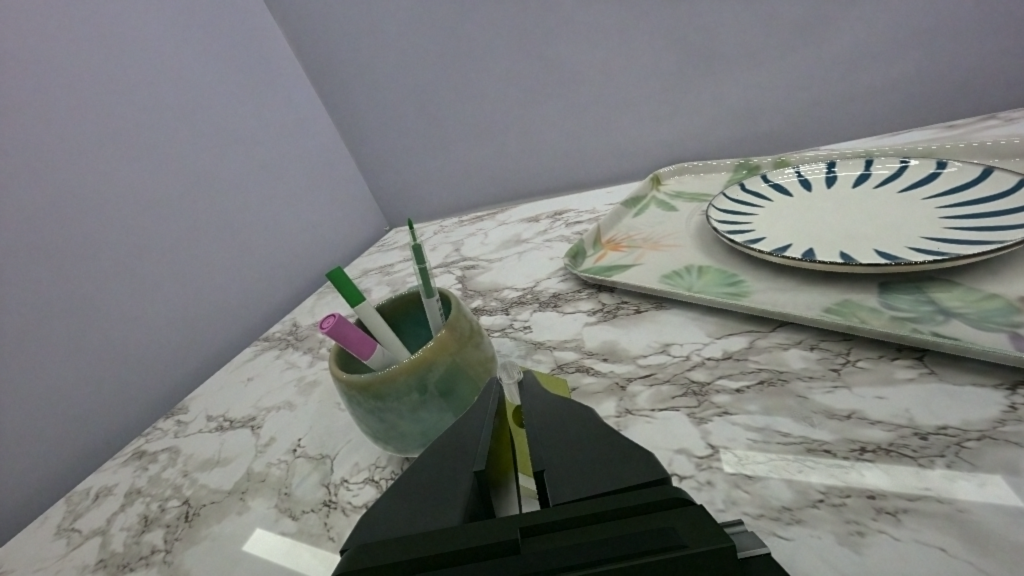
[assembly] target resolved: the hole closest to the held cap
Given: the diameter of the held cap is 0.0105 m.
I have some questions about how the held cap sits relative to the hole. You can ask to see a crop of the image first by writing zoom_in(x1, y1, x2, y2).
zoom_in(450, 320, 590, 460)
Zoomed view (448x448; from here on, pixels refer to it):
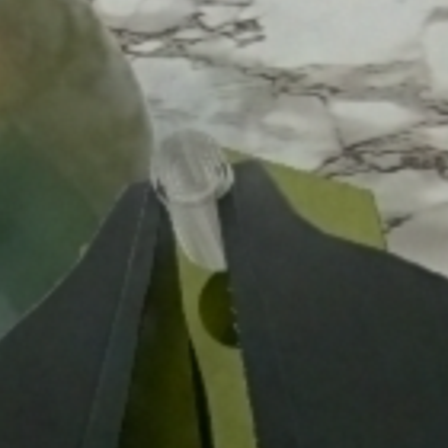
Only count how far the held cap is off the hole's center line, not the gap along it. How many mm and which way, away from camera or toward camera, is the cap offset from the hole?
1.7 mm away from the camera.
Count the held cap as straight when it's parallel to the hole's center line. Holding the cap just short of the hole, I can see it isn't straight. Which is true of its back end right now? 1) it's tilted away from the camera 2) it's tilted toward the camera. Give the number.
2
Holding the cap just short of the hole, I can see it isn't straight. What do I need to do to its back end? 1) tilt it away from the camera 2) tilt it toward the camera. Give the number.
1
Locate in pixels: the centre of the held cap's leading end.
(216, 233)
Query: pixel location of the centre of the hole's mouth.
(240, 304)
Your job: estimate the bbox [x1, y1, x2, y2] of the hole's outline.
[198, 263, 282, 348]
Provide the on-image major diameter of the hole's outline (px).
86
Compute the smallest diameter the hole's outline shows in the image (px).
83
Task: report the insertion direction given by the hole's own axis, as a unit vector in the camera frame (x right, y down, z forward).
[0.14, 0.65, 0.75]
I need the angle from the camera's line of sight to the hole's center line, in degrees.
20.6
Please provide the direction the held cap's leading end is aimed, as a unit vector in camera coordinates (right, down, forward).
[0.09, 0.47, 0.88]
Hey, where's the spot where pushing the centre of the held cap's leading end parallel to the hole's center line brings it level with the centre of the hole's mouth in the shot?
(235, 295)
